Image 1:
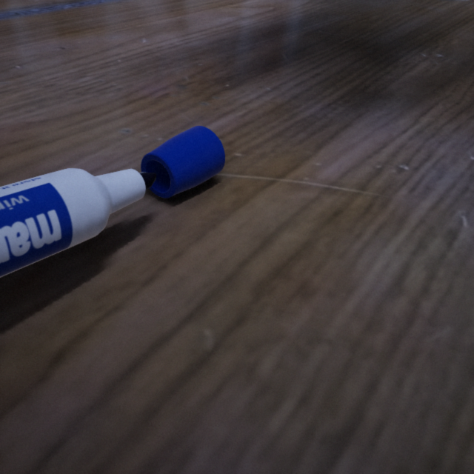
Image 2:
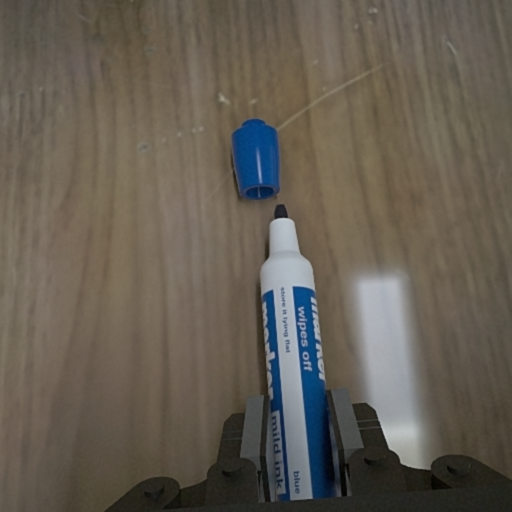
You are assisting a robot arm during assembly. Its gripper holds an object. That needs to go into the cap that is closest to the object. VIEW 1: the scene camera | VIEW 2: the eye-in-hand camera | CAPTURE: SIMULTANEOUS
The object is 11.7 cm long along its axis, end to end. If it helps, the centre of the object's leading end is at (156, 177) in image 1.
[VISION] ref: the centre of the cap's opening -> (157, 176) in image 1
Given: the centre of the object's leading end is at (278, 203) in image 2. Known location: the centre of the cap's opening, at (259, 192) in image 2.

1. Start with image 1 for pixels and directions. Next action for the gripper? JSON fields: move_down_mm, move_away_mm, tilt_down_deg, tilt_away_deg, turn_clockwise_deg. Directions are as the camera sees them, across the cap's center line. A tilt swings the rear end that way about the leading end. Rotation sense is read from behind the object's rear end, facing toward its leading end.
{"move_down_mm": -0.1, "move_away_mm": 8.3, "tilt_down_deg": 6, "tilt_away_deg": 5, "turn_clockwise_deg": 0}
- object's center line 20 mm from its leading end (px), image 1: (101, 197)
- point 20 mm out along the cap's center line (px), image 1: (108, 202)
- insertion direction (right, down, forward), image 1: [0.59, -0.46, 0.66]
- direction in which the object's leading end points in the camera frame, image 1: [0.59, -0.35, 0.73]
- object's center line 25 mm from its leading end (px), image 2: (284, 266)
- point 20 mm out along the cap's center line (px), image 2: (264, 243)
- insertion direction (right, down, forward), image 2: [-0.08, -0.95, 0.28]
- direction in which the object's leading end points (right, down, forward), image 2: [-0.06, -0.91, 0.41]
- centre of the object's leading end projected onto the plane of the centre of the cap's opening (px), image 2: (276, 185)
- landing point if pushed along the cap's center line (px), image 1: (172, 169)
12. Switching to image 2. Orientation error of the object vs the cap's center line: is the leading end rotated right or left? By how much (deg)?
1 degree right
